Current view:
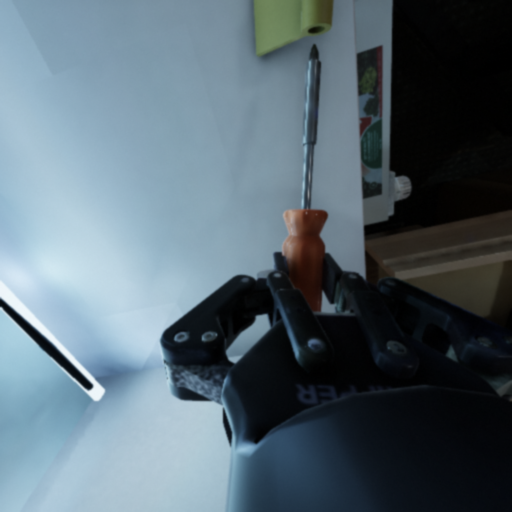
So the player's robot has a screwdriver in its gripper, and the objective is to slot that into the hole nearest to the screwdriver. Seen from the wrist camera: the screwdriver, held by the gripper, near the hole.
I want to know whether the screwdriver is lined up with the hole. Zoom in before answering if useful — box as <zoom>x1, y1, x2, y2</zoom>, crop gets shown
<zoom>280, 10, 380, 110</zoom>
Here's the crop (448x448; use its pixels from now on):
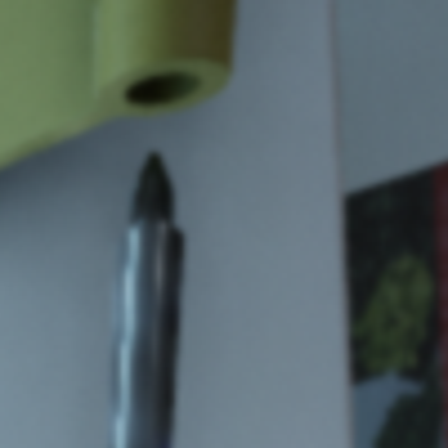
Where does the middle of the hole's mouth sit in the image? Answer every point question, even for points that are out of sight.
[162, 89]
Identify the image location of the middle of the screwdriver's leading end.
[154, 153]
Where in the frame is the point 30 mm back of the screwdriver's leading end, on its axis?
[141, 389]
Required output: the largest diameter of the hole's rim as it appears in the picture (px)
78 px
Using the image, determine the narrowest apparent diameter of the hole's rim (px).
29 px
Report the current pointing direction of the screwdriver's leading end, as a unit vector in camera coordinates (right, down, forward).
[0.02, -0.99, -0.16]
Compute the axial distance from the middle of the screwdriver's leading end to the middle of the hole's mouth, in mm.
6 mm
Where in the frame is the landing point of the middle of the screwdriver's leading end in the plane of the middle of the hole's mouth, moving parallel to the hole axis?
[157, 91]
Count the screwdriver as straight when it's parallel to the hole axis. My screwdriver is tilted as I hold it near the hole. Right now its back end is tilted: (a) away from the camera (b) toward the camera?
b
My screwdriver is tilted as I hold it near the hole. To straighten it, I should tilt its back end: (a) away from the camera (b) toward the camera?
a
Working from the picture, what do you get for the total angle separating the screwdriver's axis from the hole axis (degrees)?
19.2°
